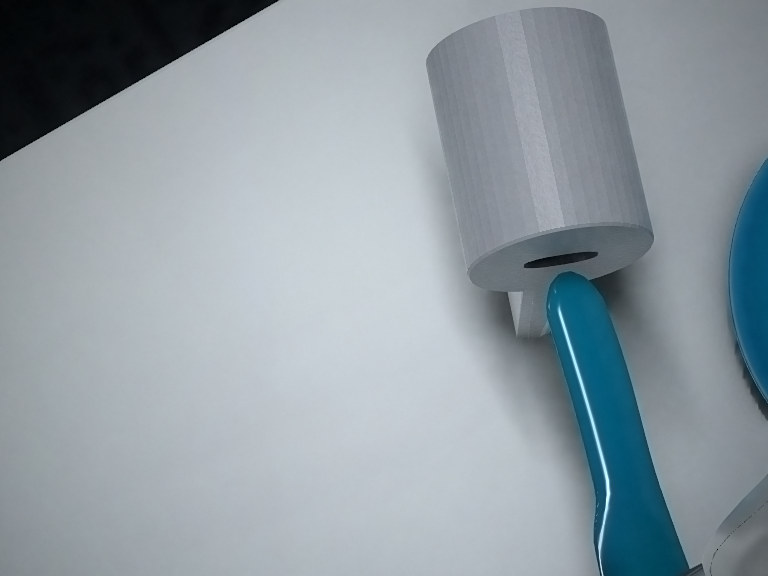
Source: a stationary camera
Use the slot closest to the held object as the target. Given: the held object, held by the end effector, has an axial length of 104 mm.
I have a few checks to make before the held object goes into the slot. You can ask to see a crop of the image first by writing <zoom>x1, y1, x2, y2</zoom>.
<zoom>360, 226, 710, 576</zoom>
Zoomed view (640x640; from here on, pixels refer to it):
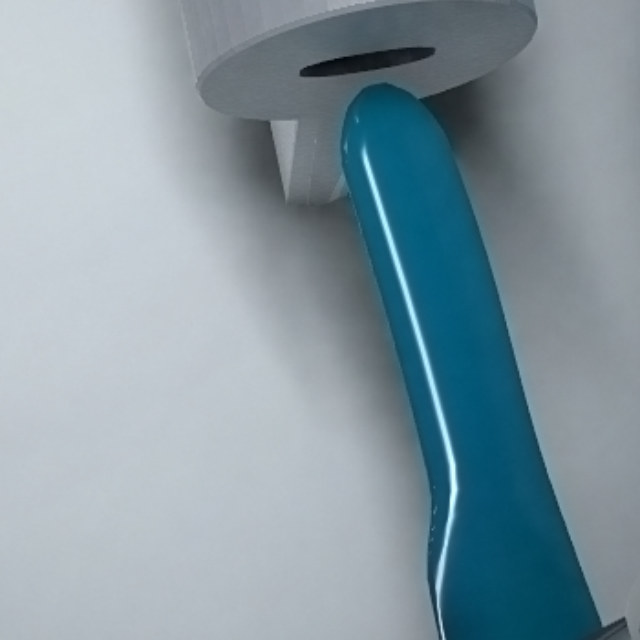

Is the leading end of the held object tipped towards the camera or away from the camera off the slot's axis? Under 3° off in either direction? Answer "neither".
Away

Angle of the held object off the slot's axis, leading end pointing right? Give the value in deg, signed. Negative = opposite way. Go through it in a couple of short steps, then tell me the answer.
Leading end at (375, 87)
50 mm back along its center line: (502, 525)
If it were straight, that would be at (471, 543)
The difference has a component of 34.2 px right
At about 9.81 px/mm, that's 34.2 / 9.81 = 3.5 mm
Its back end leans asin(3.5 / 50) = 4° that way, so its leading end points left
So: -4

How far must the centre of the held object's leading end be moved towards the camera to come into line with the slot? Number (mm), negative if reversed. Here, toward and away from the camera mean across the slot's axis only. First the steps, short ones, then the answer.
Leading end at (375, 87), slot at (367, 62)
Gap along the axis ≈ 3.0 mm
Pushed straight in, it lands at (369, 60)
Its miss has a component of 0.8 px towards the camera
Scale that way ≈ 2.75 px/mm
Offset = 0.8 / 2.75 = 0.3 mm
So: -0.3

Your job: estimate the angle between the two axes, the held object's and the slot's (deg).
7°
